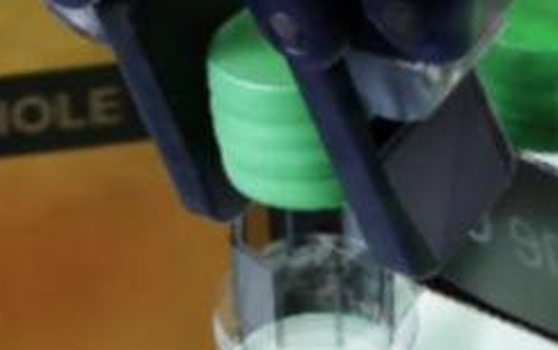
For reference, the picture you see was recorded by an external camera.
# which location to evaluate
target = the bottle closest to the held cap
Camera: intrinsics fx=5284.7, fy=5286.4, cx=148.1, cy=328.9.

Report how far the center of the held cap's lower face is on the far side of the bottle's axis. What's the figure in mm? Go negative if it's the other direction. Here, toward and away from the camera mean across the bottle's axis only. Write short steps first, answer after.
Leading end at (327, 158), bottle at (310, 220)
Gap along the axis ≈ 9.2 mm
Pushed straight on, it lands at (330, 213)
Its miss has a component of 5.9 px further from the camera
Scale that way ≈ 5.41 px/mm
Offset = 5.9 / 5.41 = 1.1 mm
=> 1.1
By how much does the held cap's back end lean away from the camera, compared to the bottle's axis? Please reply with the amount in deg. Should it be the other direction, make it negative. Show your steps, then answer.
If it were straight, the held cap would be seen about 49° from end-on
It's seen about 60° from end-on
Its back end leans 60 - 49 = 11° further from the camera, so its leading end points nearer to the camera
=> 11
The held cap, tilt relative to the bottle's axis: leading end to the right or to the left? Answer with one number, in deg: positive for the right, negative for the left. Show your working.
Leading end at (327, 158)
10 mm back along its center line: (315, 88)
If it were straight, that would be at (324, 96)
The difference has a component of 9.1 px to the left
At about 8.24 px/mm, that's 9.1 / 8.24 = 1.1 mm
Its back end leans asin(1.1 / 10) = 6° that way, so its leading end points to the right
=> 6
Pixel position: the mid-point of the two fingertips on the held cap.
(349, 194)
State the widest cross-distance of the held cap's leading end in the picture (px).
207 px
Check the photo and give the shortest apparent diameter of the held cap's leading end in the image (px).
106 px
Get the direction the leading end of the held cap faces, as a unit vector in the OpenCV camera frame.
[0.17, 0.83, 0.53]
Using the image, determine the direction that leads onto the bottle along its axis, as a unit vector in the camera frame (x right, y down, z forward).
[0.06, 0.73, 0.68]
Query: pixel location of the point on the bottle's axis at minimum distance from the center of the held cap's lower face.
(308, 164)
